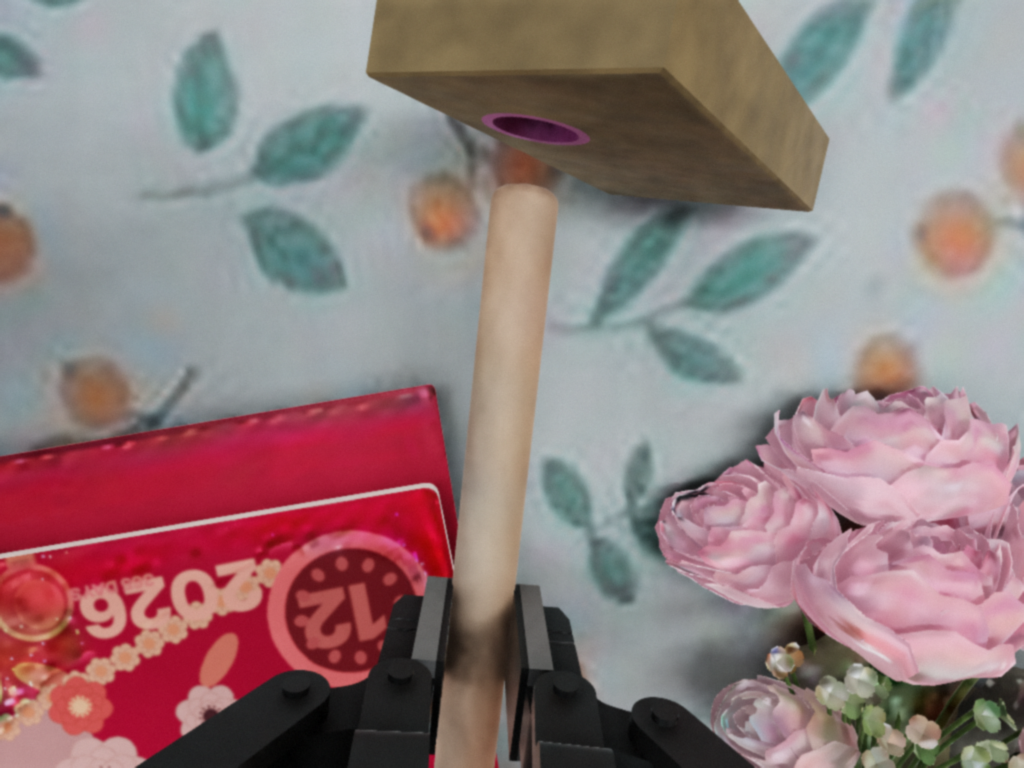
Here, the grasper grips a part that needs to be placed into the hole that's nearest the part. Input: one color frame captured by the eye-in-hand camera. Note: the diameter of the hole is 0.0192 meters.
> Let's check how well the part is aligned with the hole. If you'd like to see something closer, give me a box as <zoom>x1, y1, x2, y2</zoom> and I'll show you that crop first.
<zoom>410, 70, 750, 410</zoom>
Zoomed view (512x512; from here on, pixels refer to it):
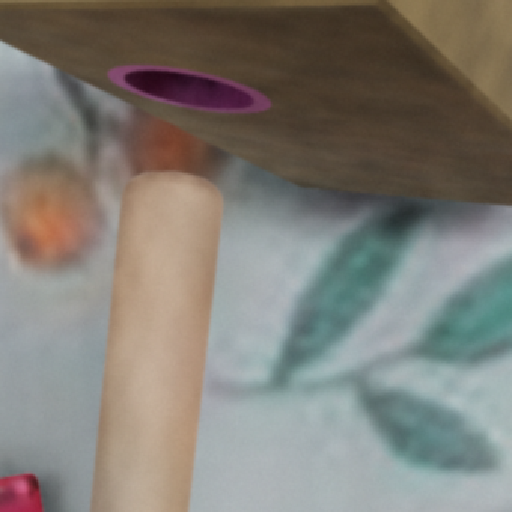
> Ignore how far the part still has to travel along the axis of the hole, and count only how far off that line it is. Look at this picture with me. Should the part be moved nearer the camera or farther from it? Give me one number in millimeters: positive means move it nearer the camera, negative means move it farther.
+3.9 mm
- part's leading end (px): [175, 171]
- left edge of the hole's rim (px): [123, 78]
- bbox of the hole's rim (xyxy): [123, 70, 254, 109]
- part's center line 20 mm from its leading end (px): [161, 305]
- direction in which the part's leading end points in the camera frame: [0.11, -0.98, -0.14]
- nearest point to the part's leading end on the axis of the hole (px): [175, 166]
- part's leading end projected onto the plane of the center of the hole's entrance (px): [189, 96]
